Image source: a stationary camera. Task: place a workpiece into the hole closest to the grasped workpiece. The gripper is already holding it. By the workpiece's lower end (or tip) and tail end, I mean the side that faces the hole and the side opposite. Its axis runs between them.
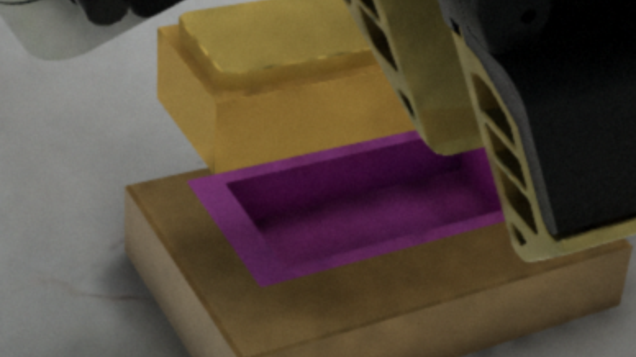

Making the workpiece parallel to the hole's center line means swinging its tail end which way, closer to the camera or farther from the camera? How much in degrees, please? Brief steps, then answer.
Lower end at [319, 108]
20 mm back along its center line: [324, 35]
If it were straight, that would be at [325, 37]
The difference has a component of 1.1 px farther from the camera
At about 2.39 px/mm, that's 1.1 / 2.39 = 0.5 mm
Its tail end leans asin(0.5 / 20) = 1° that way, so its lower end points closer to the camera
=> Closer, 1 degree
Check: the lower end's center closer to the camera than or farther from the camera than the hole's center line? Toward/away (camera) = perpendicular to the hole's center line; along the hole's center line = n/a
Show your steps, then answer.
Lower end at [319, 108], hole at [382, 193]
Gap along the axis ≈ 32.0 mm
Pushed straight in, it lands at [311, 213]
Its miss has a component of 26.1 px closer to the camera
Scale that way ≈ 2.5 px/mm
Offset = 26.1 / 2.5 = 10.4 mm
=> Closer
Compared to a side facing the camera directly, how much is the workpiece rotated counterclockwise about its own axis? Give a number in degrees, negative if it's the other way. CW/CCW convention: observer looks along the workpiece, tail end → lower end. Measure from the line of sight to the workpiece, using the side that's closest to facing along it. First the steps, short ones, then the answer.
Across its lower end, its midline runs from [184, 135] to [441, 83]
Square to the camera, that would run from [174, 97] to [458, 117]
So it's rolled about 27° counterclockwise
=> 27
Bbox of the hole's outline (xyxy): [224, 128, 531, 268]
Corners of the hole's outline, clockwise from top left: [224, 183], [466, 128], [531, 202], [285, 268]
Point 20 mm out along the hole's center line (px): [389, 129]
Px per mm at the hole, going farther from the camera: 2.4
